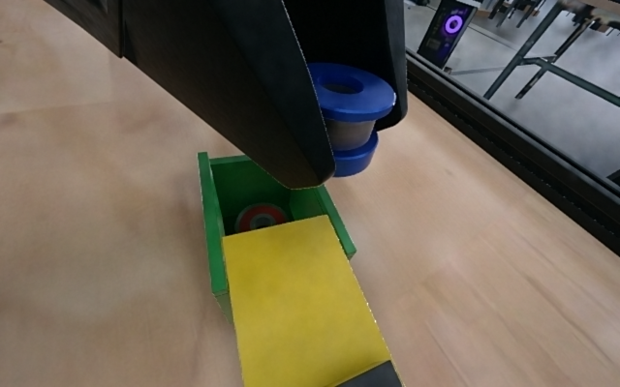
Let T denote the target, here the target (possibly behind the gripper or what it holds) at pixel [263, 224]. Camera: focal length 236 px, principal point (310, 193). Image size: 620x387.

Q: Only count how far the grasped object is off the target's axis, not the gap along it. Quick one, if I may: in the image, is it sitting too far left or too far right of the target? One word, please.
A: right
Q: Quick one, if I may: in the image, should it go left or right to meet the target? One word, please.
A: left
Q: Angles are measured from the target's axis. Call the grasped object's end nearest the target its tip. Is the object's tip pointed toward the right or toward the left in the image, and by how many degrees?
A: Toward the right, 3°
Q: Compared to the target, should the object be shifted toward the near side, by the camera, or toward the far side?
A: Toward the far side, 1.2 mm.
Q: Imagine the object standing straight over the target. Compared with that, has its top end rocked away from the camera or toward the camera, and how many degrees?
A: Away from the camera, 4 degrees.
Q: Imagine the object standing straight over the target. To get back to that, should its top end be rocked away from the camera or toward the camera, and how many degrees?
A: Toward the camera, 4 degrees.
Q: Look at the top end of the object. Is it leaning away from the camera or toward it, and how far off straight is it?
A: Away from the camera, 4 degrees
